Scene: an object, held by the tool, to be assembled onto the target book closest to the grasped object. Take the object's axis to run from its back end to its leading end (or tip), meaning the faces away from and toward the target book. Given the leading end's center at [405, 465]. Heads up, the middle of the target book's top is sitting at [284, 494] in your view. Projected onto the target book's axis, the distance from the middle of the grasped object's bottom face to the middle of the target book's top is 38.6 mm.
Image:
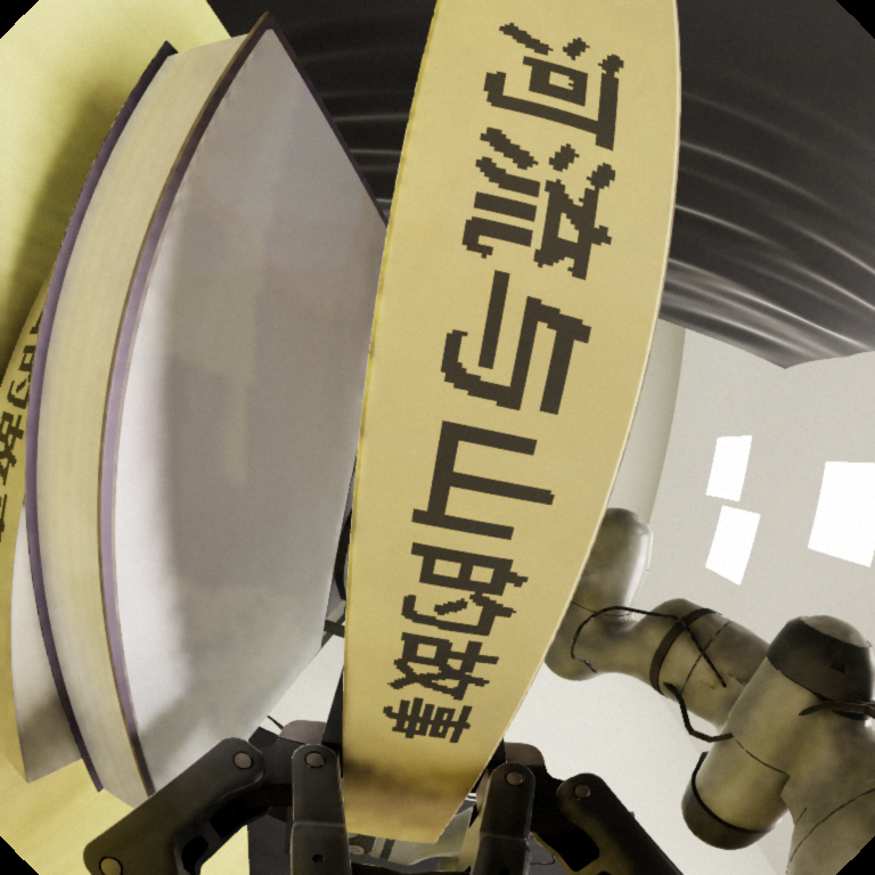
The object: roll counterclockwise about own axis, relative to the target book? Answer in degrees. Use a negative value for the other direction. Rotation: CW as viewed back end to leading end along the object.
14
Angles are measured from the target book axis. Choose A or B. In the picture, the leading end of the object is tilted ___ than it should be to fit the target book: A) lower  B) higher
A
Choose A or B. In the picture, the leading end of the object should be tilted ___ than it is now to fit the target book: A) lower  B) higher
B
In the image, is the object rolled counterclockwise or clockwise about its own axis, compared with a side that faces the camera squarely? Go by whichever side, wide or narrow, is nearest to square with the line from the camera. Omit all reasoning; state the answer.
counterclockwise
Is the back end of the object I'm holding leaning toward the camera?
No.
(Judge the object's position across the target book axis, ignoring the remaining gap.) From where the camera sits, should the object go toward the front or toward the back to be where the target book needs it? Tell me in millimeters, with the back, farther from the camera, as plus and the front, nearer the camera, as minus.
-8.7 mm
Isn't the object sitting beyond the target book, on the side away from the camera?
Yes
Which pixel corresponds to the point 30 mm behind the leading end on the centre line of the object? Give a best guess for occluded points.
[487, 480]
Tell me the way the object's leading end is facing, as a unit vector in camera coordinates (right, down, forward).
[-0.98, -0.17, 0.01]
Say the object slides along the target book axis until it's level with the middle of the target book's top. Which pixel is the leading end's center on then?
[310, 440]
